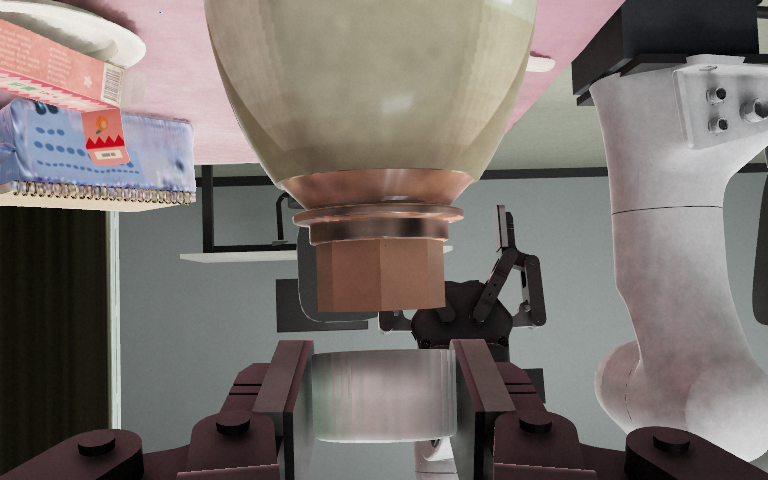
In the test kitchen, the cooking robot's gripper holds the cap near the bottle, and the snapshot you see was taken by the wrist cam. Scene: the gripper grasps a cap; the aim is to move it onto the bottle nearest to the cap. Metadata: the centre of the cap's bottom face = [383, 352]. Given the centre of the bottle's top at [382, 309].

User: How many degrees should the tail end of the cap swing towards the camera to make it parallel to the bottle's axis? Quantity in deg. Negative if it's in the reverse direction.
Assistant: -7
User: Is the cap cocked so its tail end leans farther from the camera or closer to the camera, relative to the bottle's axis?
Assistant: Closer
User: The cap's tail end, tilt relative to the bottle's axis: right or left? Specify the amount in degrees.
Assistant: 0 deg
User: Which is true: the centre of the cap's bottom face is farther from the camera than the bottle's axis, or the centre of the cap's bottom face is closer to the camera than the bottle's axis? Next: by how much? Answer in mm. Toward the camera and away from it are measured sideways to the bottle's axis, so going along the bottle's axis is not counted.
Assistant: Can't tell exactly from this view: somewhere between 2.0 mm closer and 24.0 mm farther. A closer look or another angle would help.
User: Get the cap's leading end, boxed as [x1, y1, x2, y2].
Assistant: [311, 348, 456, 356]
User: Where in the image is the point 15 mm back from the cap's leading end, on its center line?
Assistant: [385, 430]
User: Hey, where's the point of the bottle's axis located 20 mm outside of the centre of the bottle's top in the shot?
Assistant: [385, 418]
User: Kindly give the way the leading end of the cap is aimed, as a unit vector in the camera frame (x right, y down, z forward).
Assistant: [-0.03, -0.98, 0.19]
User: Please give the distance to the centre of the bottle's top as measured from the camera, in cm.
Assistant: 14.2 cm
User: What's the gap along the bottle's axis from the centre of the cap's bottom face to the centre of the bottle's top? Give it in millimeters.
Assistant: 8.9 mm
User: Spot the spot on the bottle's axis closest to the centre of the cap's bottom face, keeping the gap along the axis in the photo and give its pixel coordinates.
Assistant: [383, 357]
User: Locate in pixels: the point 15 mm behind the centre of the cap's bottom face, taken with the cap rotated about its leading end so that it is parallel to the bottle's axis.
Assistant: [386, 429]
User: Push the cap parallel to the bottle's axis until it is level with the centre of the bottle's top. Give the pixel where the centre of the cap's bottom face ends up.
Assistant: [382, 307]
